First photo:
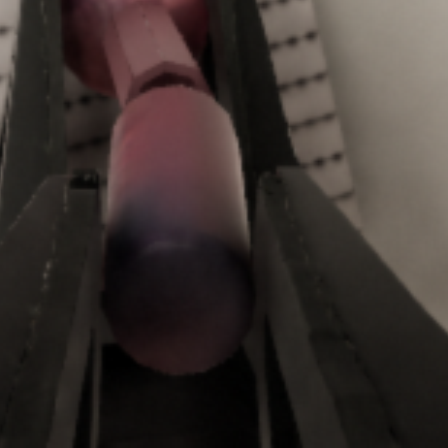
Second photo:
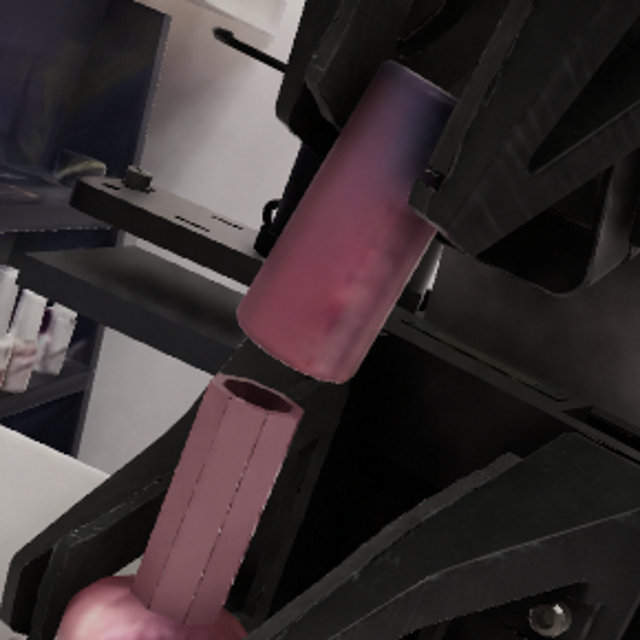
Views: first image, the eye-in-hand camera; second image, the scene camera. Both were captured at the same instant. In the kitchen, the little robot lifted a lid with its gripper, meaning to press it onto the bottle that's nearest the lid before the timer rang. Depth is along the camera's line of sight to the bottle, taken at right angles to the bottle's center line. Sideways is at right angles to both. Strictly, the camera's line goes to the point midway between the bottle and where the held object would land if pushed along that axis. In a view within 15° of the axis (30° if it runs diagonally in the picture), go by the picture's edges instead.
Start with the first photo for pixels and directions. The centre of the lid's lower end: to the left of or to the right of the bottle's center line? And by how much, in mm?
Left, 1.4 mm

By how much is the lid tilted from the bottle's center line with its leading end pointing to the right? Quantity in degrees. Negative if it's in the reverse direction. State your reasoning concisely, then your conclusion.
Leading end at (173, 144)
30 mm back along its center line: (178, 285)
If it were straight, that would be at (227, 274)
The difference has a component of 49.3 px to the left
At about 10.55 px/mm, that's 49.3 / 10.55 = 4.7 mm
Its back end leans asin(4.7 / 30) = 9° that way, so its leading end points to the right
Answer: 9

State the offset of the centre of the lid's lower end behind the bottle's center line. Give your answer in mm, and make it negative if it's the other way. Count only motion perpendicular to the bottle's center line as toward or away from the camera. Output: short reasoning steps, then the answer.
The first photo: leading end at (173, 144), bottle at (169, 105)
The second photo: leading end at (291, 349), bottle at (258, 395)
Let g be the gap along the axis, d the offset away from the first photo's camera, and s the offset to the right in the first photo
s ≈ -1.4 mm
In the first photo it looks 4.5 mm out along the axis: 0.4 g + 0.92 d + 0.01 s = 4.5
In the second photo it looks 6.6 mm out along the axis: 0.97 g + 0.25 d + 0.05 s = 6.6
Solving: g = 6.3 mm, d = 2.2 mm
Answer: 2.2
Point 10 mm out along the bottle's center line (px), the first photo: (182, 136)
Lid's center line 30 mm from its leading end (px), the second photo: (424, 121)
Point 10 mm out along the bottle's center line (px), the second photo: (287, 318)
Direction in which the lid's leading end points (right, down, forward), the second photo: [-0.49, 0.78, 0.38]
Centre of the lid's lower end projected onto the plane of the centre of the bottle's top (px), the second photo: (273, 397)
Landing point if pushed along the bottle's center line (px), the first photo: (165, 124)

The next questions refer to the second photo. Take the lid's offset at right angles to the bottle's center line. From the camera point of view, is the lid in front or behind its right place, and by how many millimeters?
Behind, 1.9 mm

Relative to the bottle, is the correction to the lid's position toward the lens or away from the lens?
Toward the lens

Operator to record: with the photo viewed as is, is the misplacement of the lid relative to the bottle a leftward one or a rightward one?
Rightward
